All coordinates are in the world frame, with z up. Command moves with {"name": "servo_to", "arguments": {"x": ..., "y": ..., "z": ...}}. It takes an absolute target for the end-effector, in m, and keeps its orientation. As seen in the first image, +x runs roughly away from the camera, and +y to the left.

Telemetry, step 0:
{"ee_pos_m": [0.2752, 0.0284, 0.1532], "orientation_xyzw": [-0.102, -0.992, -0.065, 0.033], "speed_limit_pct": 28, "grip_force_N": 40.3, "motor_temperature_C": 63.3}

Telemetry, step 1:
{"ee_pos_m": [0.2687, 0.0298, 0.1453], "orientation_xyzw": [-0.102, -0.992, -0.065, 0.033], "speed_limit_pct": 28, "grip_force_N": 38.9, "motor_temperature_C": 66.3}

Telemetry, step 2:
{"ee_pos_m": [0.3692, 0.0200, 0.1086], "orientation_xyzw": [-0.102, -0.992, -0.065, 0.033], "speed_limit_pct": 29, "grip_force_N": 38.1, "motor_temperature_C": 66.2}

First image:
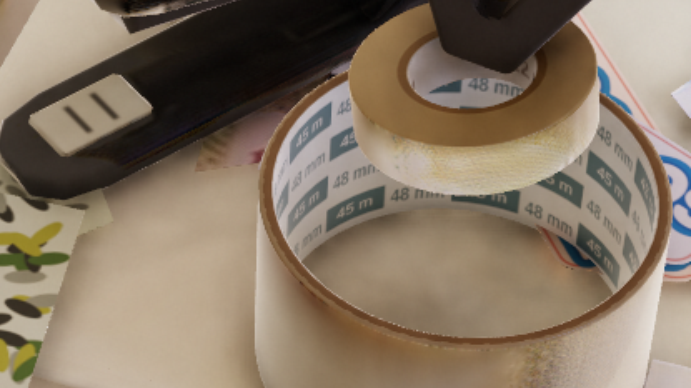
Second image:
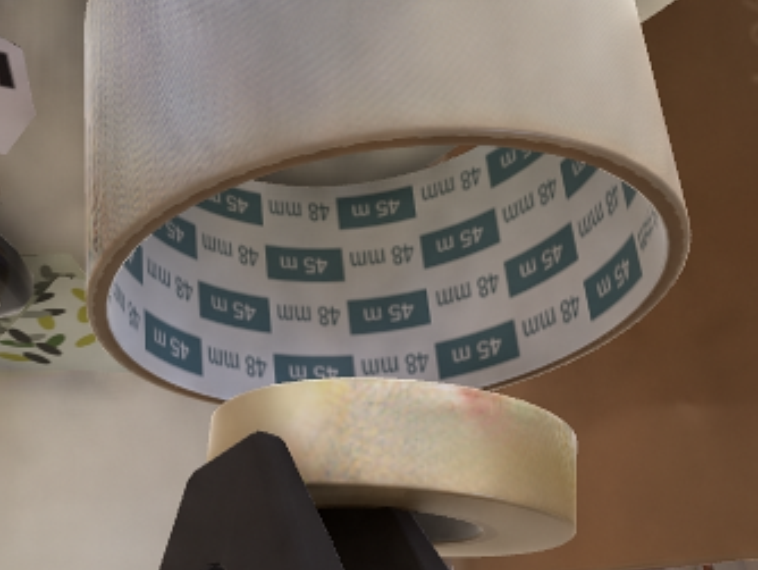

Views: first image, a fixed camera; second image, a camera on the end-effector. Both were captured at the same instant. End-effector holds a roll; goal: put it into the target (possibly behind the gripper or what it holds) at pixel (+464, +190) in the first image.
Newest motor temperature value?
66.2 C
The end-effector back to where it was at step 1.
{"name": "servo_to", "arguments": {"x": 0.2687, "y": 0.0298, "z": 0.1453}}
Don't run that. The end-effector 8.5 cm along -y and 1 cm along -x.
{"name": "servo_to", "arguments": {"x": 0.3592, "y": -0.0650, "z": 0.1086}}
